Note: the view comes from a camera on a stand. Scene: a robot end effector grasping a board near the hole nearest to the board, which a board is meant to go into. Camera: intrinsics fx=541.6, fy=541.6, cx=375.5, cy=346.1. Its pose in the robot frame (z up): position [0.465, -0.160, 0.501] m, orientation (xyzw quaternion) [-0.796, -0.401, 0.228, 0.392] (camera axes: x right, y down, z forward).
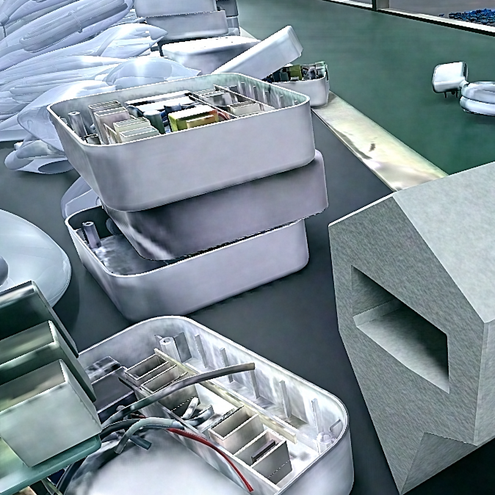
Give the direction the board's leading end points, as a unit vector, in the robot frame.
[0.04, 0.99, 0.12]
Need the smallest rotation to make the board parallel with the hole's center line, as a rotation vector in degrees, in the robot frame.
[-7, 0, 2]
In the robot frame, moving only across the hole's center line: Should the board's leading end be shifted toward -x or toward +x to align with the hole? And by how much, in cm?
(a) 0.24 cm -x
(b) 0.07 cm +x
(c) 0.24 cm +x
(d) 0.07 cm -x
d
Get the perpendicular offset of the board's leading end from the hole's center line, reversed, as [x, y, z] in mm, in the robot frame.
[-0.7, 0.0, -22.4]
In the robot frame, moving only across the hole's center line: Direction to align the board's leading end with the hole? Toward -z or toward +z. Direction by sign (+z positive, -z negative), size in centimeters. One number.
-2.24
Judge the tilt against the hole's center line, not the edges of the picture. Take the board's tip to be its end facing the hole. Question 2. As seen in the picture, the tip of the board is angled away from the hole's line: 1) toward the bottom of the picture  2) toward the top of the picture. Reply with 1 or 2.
2
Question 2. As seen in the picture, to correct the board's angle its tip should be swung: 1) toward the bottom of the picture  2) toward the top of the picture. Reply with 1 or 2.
1
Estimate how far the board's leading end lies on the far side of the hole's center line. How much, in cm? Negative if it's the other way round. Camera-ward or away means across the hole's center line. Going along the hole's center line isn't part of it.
-1.36
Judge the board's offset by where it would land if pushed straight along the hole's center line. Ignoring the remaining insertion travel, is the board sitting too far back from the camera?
No.
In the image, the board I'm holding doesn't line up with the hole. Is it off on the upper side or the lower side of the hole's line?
upper
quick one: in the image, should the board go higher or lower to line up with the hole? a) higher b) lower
b
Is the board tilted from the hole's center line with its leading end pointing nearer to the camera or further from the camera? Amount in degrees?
6° nearer
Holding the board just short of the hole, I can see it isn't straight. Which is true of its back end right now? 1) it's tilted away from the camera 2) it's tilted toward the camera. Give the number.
1
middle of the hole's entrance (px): [395, 327]
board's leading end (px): [72, 356]
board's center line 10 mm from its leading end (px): [5, 385]
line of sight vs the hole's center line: 61°
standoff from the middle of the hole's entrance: 6.39 cm
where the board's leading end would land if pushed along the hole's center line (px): [394, 241]
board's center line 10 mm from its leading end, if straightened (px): [2, 381]
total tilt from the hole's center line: 7°
